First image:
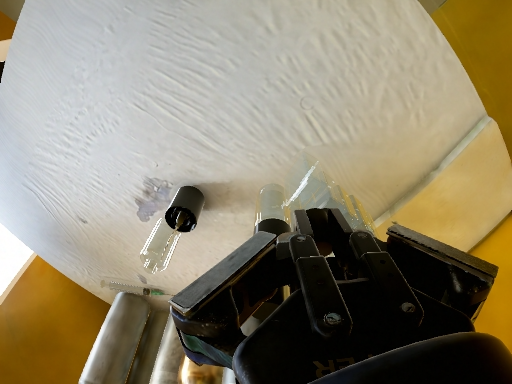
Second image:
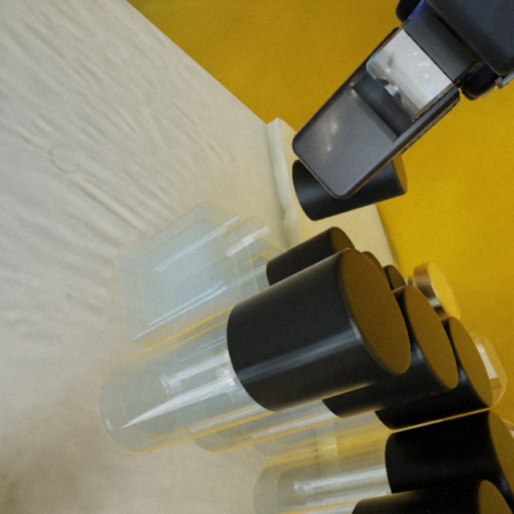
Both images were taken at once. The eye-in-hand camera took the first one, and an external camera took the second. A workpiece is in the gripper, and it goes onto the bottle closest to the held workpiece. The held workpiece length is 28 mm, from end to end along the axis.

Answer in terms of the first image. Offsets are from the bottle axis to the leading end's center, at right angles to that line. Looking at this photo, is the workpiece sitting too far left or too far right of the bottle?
It's sitting too far right.

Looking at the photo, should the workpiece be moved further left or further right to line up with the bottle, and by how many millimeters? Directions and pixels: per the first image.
Further left, 2 mm

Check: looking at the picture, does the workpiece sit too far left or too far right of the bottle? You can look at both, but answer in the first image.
Too far right

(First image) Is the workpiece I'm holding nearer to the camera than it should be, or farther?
It's nearer than it should be.

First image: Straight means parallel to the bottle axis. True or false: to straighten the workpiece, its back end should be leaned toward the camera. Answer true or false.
true

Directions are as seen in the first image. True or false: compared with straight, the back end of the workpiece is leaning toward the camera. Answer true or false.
false
